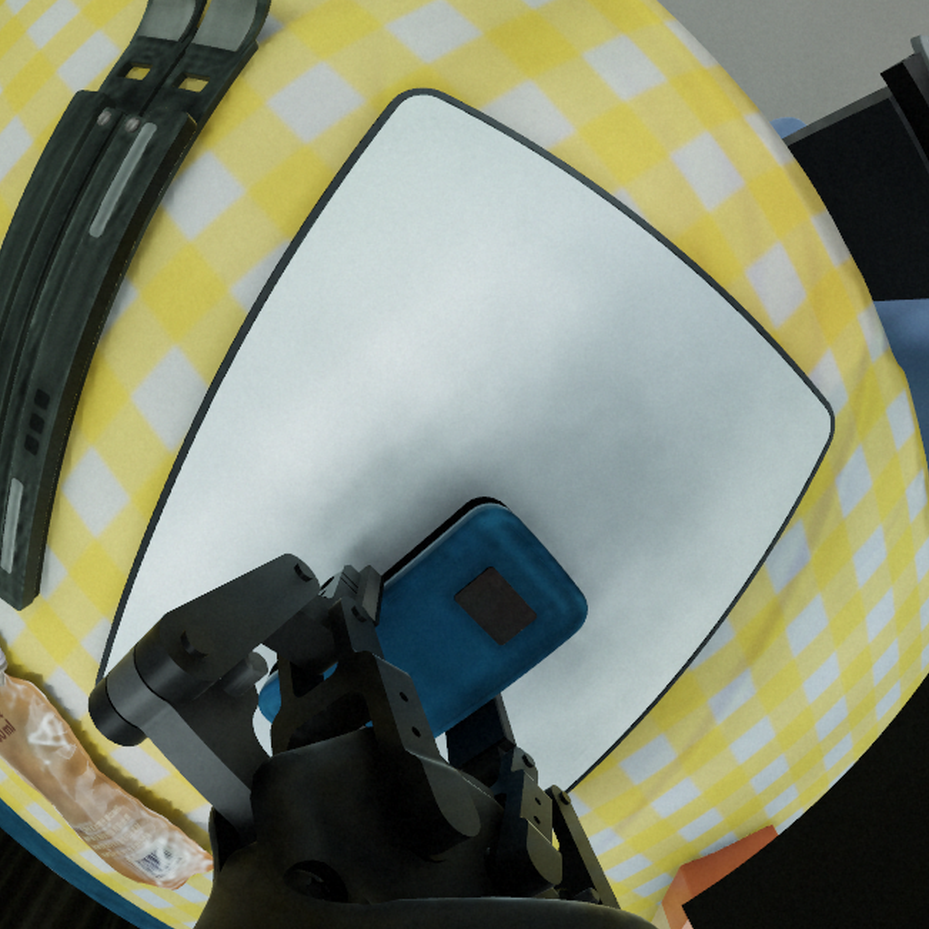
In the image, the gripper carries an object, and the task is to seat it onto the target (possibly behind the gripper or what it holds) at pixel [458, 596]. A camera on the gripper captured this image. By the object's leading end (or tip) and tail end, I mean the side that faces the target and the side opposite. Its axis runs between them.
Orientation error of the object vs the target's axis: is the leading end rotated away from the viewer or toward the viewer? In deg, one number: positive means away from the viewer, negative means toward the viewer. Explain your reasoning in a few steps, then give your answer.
If it were straight, the object would be seen about 32° from end-on
It's seen about 28° from end-on
Its tail end leans 32 - 28 = 4° toward the viewer, so its leading end points away from the viewer
Answer: 4
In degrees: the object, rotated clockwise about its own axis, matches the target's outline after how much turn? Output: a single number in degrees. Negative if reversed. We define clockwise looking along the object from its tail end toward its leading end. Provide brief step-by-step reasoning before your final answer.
Across its leading end, its midline runs from [311, 715] to [535, 539]
Matched to the target, that would run from [343, 736] to [502, 510]
So it's rolled about 17° clockwise
Answer: -17
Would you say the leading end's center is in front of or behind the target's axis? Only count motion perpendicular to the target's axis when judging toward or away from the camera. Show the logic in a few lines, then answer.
Leading end at [416, 637], target at [458, 596]
Gap along the axis ≈ 4.9 mm
Pushed straight on, it lands at [415, 631]
Its miss has a component of 30.2 px away from the viewer
Scale that way ≈ 2.32 px/mm
Offset = 30.2 / 2.32 = 13.0 mm
Answer: behind
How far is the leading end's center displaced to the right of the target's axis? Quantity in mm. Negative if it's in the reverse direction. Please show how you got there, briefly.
Leading end at [416, 637], target at [458, 596]
Gap along the axis ≈ 4.9 mm
Pushed straight on, it lands at [415, 631]
Its miss has a component of 46.3 px to the left
Scale that way ≈ 2.71 px/mm
Offset = 46.3 / 2.71 = 17.1 mm
Answer: -17.1
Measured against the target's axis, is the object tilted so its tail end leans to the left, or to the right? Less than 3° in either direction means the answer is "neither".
neither
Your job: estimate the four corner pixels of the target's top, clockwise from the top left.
[410, 74], [843, 418], [472, 871], [89, 698]
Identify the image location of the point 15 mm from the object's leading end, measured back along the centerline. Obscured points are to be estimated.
[417, 658]
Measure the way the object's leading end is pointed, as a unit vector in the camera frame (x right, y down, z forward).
[-0.02, -0.13, 0.99]
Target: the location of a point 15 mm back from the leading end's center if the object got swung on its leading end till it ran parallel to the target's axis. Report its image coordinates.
[416, 660]
